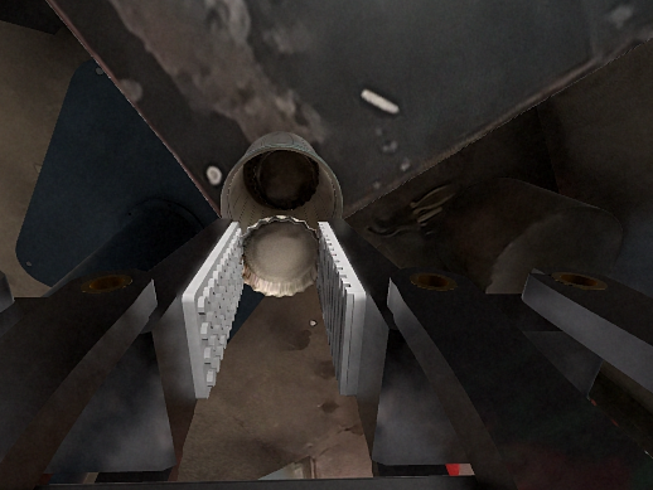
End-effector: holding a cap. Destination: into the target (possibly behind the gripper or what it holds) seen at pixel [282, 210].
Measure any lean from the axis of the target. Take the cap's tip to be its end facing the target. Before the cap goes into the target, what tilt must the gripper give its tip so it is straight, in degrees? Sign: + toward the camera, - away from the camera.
-5°
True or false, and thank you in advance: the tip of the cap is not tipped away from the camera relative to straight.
True
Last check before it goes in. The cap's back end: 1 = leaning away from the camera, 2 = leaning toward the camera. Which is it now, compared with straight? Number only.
1
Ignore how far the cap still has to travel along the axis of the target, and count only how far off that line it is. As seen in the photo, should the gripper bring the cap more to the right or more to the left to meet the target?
It should bring it more to the right.
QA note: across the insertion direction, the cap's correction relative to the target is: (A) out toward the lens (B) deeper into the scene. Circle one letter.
A
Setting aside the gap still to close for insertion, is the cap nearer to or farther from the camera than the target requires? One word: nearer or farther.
farther
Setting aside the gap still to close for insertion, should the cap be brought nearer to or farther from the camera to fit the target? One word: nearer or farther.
nearer
